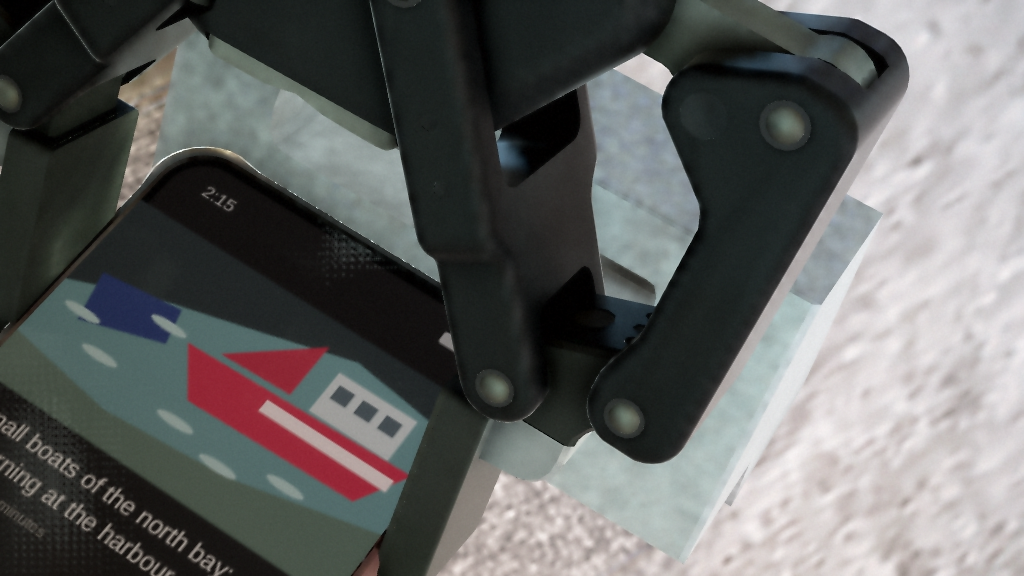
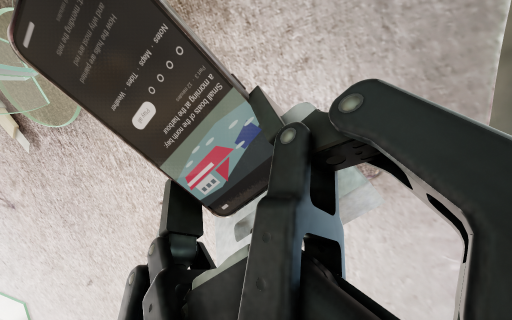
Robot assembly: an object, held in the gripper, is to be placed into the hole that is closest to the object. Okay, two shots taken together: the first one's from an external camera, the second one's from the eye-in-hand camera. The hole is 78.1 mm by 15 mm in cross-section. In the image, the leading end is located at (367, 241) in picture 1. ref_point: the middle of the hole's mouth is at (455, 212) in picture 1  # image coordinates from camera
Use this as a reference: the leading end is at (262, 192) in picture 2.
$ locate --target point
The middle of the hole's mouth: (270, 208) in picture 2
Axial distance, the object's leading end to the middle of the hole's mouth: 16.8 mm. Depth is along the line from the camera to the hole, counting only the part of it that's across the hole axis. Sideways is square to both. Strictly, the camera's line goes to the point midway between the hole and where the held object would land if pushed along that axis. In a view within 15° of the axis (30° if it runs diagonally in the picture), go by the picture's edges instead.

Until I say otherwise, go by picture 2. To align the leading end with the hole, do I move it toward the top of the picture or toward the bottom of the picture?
Down

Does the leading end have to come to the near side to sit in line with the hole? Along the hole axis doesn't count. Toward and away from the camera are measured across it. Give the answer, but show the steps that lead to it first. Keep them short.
Picture 2: leading end at (262, 192), hole at (270, 208)
Picture 1: leading end at (367, 241), hole at (455, 212)
Let g be the gap along the axis, d the offset away from picture 2's camera, and s the offset downward in picture 2
s ≈ -7.4 mm
In picture 2 it looks 8.7 mm out along the axis: 0.67 g + 0.74 d + 0.03 s = 8.7
In picture 1 it looks -6.0 mm across the axis (down is positive): 0.9 d + 0.44 s = -6.0
Solving: g = 16.7 mm, d = -3.0 mm
Final answer: No

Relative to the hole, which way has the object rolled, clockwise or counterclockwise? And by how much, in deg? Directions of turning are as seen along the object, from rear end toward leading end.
Clockwise, 1 degree

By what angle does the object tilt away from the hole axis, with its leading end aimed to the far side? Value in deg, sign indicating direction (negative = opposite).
-18

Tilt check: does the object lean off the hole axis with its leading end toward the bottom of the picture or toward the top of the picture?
Down

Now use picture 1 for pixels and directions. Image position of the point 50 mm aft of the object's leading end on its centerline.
(180, 461)

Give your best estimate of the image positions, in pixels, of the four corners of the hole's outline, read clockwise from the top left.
(282, 73), (663, 289), (633, 354), (264, 142)

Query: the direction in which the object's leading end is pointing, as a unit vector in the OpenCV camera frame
[0.54, -0.70, 0.47]

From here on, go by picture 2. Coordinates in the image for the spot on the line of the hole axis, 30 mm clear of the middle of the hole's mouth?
(240, 195)

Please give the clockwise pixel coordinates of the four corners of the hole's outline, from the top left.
(233, 225), (311, 169), (321, 186), (235, 243)

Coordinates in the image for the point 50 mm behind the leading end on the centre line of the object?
(204, 138)

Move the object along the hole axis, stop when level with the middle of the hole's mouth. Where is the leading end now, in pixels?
(277, 200)

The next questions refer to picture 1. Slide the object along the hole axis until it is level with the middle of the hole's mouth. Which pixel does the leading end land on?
(415, 201)
